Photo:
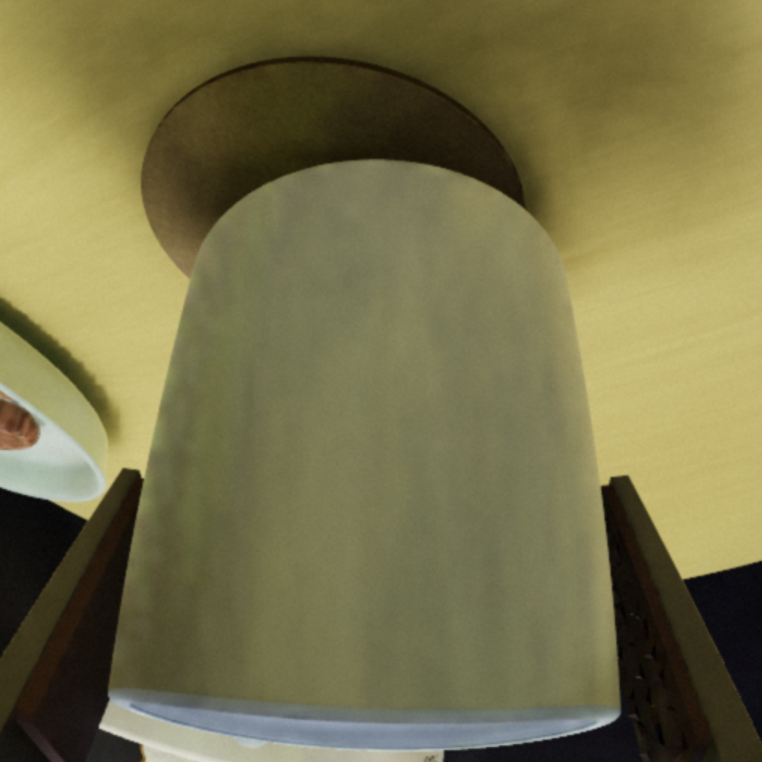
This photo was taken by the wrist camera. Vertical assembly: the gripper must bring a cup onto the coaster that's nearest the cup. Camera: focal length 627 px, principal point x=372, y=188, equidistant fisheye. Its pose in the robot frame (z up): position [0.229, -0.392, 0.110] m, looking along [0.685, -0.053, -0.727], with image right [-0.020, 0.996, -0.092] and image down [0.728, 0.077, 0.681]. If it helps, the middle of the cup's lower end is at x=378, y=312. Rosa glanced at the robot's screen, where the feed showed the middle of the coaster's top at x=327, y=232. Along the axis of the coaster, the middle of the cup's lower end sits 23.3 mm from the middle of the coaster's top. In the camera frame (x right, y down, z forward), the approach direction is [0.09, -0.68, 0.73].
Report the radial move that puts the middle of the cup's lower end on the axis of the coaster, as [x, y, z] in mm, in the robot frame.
[-0.3, -15.1, 0.0]
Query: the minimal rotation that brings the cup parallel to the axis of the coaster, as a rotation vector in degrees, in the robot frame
[3, 7, 0]
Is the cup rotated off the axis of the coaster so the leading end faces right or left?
Left
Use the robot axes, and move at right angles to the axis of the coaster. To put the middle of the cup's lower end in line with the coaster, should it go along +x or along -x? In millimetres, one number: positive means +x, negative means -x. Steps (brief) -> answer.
Move right ≈ -15.0 mm, along [0.10, 1.00, 0.00]
Move to the far side ≈ 1.1 mm, along [1.00, -0.10, 0.00]
x: -15.0 × 0.1 + 1.1 × 1.0 = -0.4 mm
=> -0.4
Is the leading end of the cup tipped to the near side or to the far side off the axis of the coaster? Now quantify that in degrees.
Far side, 7 deg
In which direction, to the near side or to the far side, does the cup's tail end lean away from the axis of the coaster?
Near side
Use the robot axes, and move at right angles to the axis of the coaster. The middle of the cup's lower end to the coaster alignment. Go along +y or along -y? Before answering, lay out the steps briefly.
Move right ≈ -15.0 mm, along [0.10, 1.00, 0.00]
Move to the far side ≈ 1.1 mm, along [1.00, -0.10, 0.00]
y: -15.0 × 1.0 + 1.1 × -0.1 = -15.1 mm
=> -y
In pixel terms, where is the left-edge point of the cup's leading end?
x=195, y=289
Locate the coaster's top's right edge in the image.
x=519, y=259
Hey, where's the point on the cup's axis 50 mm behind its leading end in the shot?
x=371, y=513
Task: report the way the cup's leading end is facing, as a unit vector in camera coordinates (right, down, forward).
[0.03, -0.59, 0.81]
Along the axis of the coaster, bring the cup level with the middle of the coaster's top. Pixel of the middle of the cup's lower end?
x=386, y=238
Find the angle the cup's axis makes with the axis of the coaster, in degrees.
8 deg
